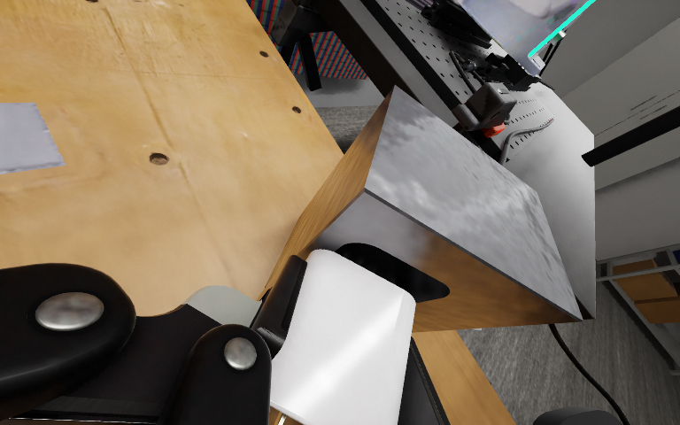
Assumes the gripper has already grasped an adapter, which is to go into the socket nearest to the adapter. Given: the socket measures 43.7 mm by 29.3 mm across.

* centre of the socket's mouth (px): x=385, y=277
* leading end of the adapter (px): x=356, y=285
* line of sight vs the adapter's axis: 62.8°
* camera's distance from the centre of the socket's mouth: 8.9 cm
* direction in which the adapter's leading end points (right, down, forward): [0.36, -0.65, 0.66]
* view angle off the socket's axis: 65.5°
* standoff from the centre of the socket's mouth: 4 mm
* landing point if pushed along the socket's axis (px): x=358, y=275
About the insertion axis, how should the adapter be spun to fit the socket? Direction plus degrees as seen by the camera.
CW 11.3°
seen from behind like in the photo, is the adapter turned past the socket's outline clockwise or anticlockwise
anticlockwise
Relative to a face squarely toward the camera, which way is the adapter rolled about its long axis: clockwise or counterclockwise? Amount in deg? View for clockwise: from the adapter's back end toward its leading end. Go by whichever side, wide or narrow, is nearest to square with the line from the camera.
clockwise, 12.1°
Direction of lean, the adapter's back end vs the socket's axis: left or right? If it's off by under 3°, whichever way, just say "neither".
left
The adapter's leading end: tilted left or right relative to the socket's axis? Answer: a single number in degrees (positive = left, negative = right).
-5.7
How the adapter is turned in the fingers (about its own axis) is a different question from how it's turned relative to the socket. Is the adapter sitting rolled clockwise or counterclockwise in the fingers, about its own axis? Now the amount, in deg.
counterclockwise, 12.3°
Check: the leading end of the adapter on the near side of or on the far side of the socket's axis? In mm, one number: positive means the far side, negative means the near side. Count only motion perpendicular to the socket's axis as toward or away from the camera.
+4
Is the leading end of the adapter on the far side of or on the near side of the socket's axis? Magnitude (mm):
far side, 4 mm
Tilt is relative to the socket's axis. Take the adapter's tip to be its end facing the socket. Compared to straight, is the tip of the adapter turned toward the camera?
No
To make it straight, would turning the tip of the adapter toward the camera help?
Yes
